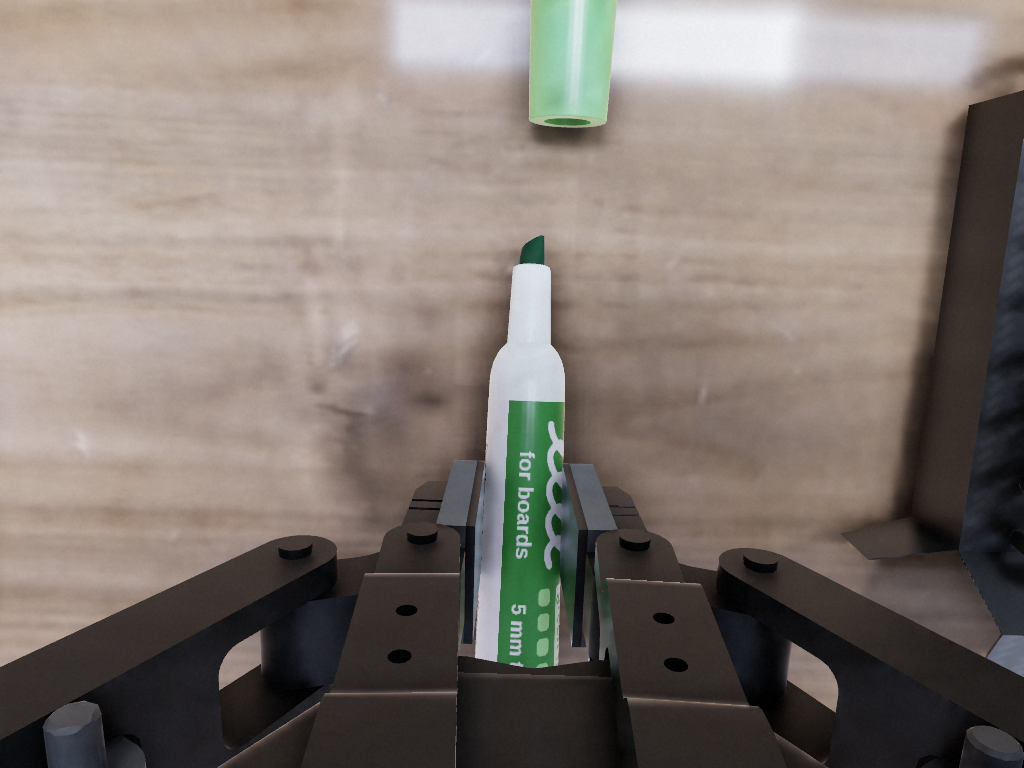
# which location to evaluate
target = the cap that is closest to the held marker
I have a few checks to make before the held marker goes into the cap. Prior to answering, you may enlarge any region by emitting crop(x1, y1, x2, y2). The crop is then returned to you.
crop(440, 40, 770, 370)
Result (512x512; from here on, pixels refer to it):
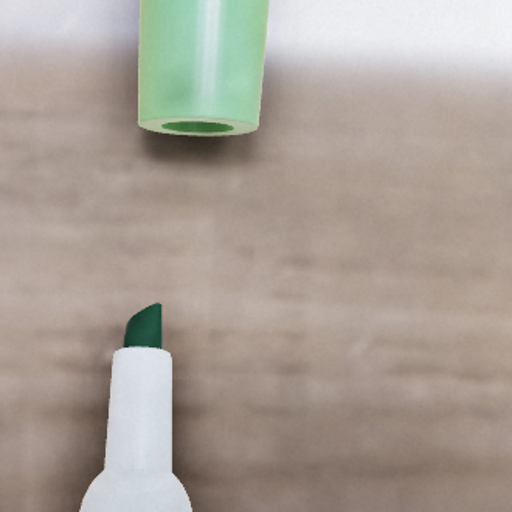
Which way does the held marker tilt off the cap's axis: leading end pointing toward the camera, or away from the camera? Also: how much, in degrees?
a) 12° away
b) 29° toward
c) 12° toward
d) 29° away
a
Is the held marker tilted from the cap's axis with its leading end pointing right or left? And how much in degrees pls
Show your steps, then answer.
Leading end at (150, 303)
20 mm back along its center line: (144, 449)
If it were straight, that would be at (143, 448)
The difference has a component of 1.5 px right
At about 7.21 px/mm, that's 1.5 / 7.21 = 0.2 mm
Its tail end leans asin(0.2 / 20) = 1° that way, so its leading end points left
Answer: Left, 1°
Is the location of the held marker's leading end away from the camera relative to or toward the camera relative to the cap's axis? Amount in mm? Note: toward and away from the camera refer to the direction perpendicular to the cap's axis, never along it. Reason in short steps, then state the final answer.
Leading end at (150, 303), cap at (197, 127)
Gap along the axis ≈ 22.8 mm
Pushed straight in, it lands at (158, 128)
Its miss has a component of 2.9 px away from the camera
Scale that way ≈ 1.15 px/mm
Offset = 2.9 / 1.15 = 2.5 mm
Answer: Away, 2.5 mm
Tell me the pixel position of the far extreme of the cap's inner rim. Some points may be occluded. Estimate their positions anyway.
(196, 132)
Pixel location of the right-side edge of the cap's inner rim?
(234, 128)
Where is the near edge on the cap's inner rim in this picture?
(198, 121)
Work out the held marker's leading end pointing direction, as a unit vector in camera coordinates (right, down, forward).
[0.04, -1.00, 0.01]
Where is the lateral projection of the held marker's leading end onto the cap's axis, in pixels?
(188, 305)
